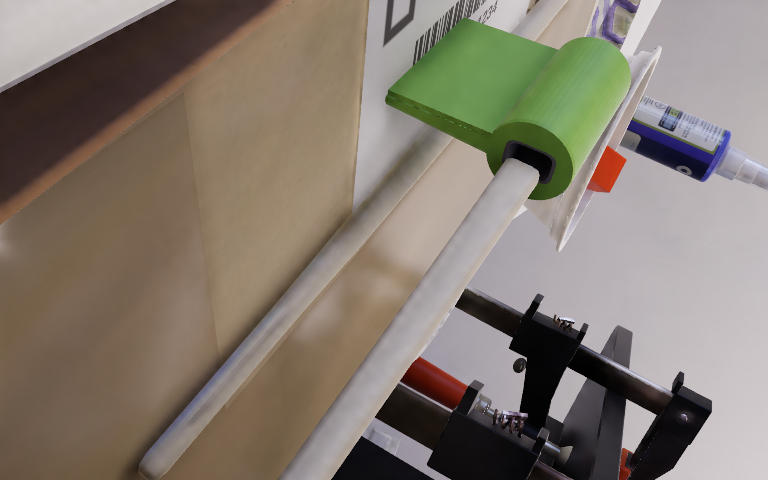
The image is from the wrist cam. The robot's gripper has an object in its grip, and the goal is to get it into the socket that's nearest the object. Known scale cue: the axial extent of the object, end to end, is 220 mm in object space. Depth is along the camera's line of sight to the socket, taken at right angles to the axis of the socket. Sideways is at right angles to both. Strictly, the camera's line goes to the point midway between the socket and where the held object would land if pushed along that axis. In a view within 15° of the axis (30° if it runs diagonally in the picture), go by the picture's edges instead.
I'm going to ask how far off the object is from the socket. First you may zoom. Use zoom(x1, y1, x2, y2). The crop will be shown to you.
zoom(380, 120, 590, 330)
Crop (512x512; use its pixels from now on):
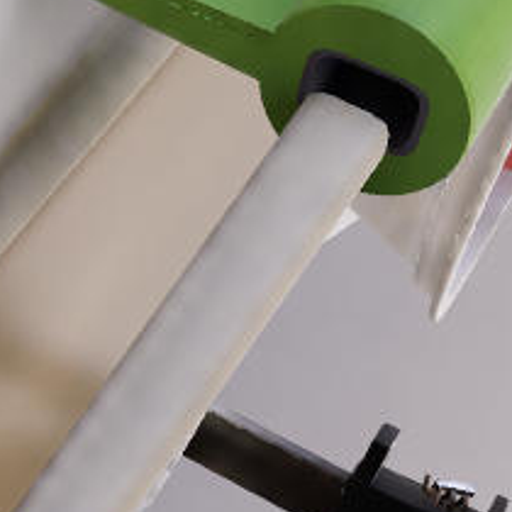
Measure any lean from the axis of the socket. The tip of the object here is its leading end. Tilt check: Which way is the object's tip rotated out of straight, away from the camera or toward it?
The tip is rotated 11.9° toward the camera.
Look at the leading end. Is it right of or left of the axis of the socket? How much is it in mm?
0.0 mm
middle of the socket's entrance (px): (361, 103)
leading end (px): (348, 121)
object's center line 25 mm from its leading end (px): (134, 429)
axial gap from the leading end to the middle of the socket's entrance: 1.9 mm
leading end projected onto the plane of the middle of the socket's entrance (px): (360, 104)
